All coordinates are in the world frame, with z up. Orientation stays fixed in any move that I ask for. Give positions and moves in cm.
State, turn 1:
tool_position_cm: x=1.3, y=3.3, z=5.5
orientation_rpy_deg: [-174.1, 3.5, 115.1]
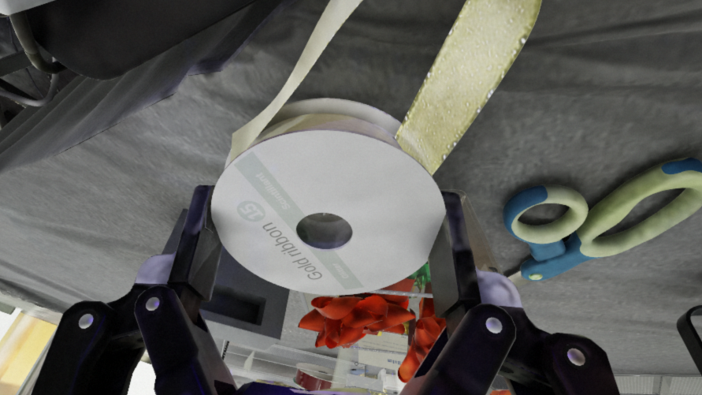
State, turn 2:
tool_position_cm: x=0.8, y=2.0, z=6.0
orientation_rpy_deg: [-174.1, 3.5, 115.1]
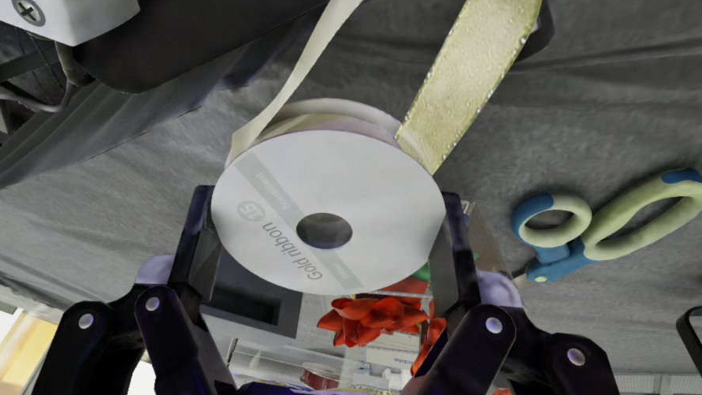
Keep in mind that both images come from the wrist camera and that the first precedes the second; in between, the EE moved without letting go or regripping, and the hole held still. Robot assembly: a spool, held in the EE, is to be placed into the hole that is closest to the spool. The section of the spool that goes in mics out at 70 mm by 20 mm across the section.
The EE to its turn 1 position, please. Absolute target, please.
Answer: x=1.3, y=3.3, z=5.5
